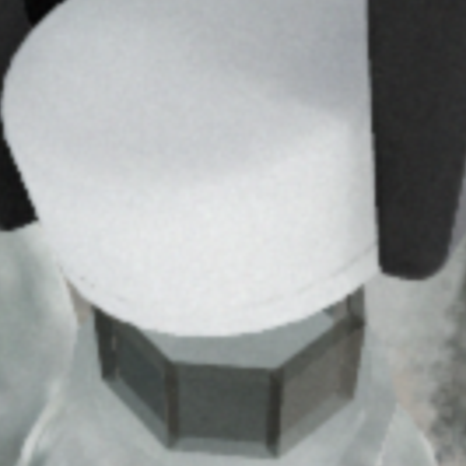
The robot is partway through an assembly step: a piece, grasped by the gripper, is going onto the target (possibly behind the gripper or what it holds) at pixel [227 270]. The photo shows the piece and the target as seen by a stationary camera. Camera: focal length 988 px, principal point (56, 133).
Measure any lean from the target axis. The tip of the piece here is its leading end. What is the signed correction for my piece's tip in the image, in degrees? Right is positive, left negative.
-11°
